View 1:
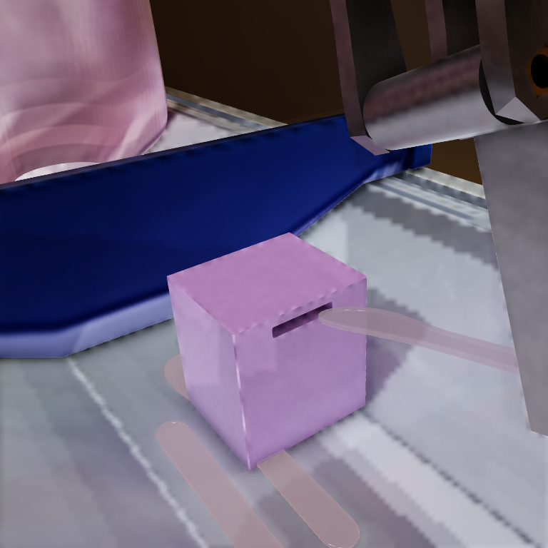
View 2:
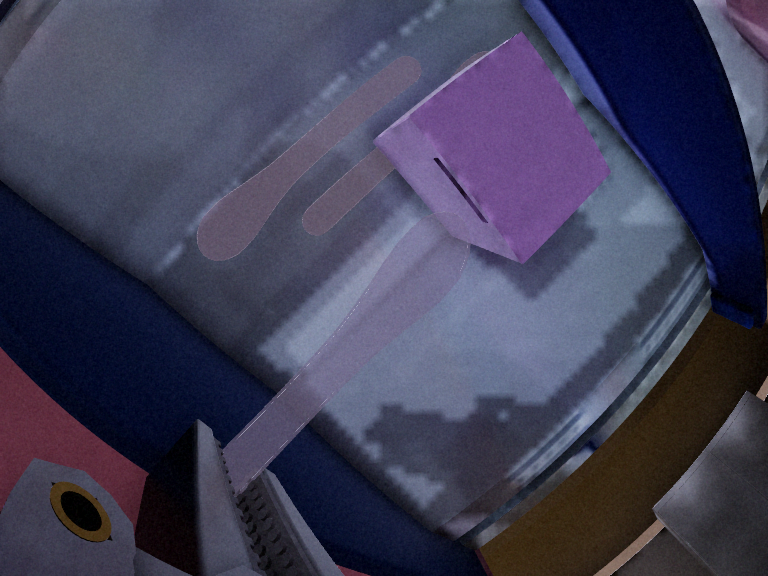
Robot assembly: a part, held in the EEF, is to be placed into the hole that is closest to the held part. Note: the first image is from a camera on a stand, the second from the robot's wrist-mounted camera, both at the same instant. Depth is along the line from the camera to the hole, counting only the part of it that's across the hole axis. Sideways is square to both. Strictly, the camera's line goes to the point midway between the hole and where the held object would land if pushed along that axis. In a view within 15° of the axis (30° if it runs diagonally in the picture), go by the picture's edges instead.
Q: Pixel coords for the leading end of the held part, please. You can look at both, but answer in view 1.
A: [331, 310]
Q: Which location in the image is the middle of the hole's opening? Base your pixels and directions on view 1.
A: [303, 319]
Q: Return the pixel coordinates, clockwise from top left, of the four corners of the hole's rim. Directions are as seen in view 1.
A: [271, 327], [332, 301], [332, 311], [272, 338]
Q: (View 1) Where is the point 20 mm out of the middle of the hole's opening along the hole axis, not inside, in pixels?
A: [341, 347]
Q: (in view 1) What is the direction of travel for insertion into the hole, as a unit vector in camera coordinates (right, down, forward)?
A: [-0.56, -0.38, 0.74]
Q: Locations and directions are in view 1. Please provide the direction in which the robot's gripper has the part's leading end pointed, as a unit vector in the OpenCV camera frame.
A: [-0.48, -0.10, 0.87]
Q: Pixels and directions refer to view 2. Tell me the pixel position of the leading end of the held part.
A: [465, 224]
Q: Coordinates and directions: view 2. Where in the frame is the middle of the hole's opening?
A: [461, 190]
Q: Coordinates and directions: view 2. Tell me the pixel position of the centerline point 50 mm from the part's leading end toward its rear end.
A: [342, 356]
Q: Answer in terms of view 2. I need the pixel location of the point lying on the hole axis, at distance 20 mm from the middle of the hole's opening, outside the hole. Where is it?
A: [411, 236]
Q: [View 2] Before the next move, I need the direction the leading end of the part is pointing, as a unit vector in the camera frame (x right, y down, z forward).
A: [0.66, -0.70, 0.27]
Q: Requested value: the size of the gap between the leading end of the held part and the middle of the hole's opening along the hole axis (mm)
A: 6.4 mm
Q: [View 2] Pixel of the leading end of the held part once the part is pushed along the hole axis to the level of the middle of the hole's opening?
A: [480, 209]
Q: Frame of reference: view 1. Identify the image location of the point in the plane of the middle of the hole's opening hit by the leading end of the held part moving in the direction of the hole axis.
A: [319, 302]
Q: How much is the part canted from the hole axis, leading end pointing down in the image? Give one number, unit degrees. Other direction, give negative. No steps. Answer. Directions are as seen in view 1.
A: 10
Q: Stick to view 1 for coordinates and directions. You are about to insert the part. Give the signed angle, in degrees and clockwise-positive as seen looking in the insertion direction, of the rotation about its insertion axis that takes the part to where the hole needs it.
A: -12°
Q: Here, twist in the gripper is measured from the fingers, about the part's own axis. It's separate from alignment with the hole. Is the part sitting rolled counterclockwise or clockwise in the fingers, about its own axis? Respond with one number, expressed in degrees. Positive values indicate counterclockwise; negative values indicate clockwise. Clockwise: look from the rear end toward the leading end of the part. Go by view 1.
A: -7
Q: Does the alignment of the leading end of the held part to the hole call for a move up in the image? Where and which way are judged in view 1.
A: no
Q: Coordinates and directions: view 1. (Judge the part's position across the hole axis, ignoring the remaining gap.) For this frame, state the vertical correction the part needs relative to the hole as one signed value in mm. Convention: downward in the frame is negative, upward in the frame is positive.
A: -7.8 mm
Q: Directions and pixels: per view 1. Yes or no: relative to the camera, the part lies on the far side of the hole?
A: Yes
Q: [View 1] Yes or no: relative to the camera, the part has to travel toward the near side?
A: Yes
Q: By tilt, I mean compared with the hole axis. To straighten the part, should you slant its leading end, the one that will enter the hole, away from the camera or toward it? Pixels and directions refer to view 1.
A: toward
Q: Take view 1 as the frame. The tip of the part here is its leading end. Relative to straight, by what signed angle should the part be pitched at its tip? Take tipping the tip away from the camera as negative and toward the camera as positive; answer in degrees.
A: +15°
